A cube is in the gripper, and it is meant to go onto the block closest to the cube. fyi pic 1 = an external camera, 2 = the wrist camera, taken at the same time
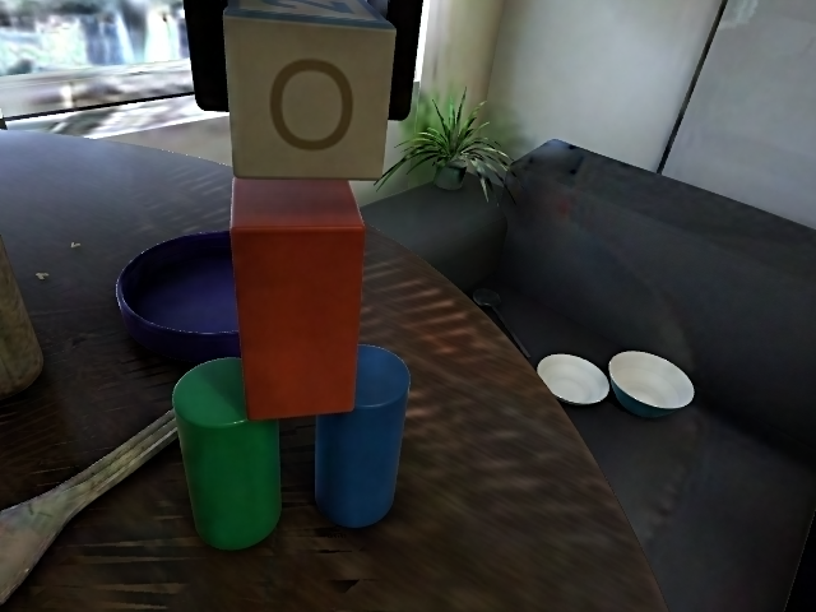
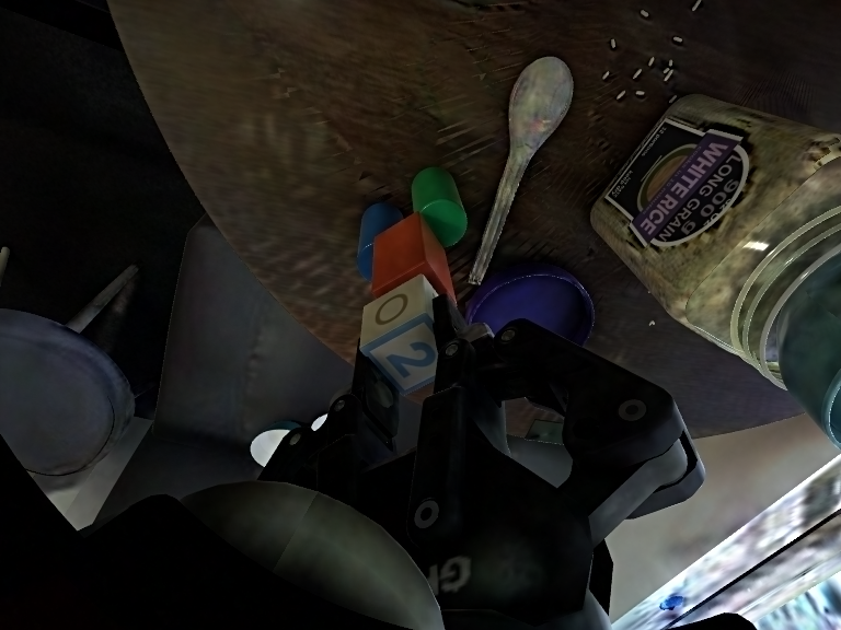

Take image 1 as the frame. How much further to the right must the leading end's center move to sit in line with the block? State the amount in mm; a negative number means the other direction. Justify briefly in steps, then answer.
Leading end at (304, 154), block at (295, 198)
Gap along the axis ≈ 11.3 mm
Pushed straight on, it lands at (304, 200)
Its miss has a component of 8.5 px to the right
Scale that way ≈ 4.27 px/mm
Offset = 8.5 / 4.27 = 2.0 mm
Answer: -2.0
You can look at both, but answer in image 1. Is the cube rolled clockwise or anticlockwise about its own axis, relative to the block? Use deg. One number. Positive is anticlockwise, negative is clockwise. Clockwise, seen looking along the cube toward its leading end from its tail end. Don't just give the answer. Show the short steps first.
Across its leading end, its midline runs from (233, 153) to (370, 156)
Matched to the block, that would run from (233, 152) to (370, 156)
So it's rolled about 1° anticlockwise
Answer: 1
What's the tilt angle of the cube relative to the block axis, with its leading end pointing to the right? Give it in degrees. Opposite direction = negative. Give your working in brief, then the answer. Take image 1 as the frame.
Leading end at (304, 154)
30 mm back along its center line: (305, 6)
If it were straight, that would be at (303, 6)
The difference has a component of 1.8 px to the right
At about 5.2 px/mm, that's 1.8 / 5.2 = 0.3 mm
Its tail end leans asin(0.3 / 30) = 1° that way, so its leading end points to the left
Answer: -1
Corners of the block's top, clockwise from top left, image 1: (232, 173), (348, 174), (367, 227), (228, 228)
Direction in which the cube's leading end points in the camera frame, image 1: [-0.11, 0.81, 0.57]
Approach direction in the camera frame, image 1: [-0.10, 0.81, 0.57]
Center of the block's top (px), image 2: (414, 299)
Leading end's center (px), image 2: (411, 313)
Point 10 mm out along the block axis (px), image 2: (416, 311)
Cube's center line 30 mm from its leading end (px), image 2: (413, 357)
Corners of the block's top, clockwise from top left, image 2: (369, 291), (425, 259), (458, 307), (405, 335)
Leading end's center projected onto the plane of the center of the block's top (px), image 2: (410, 299)
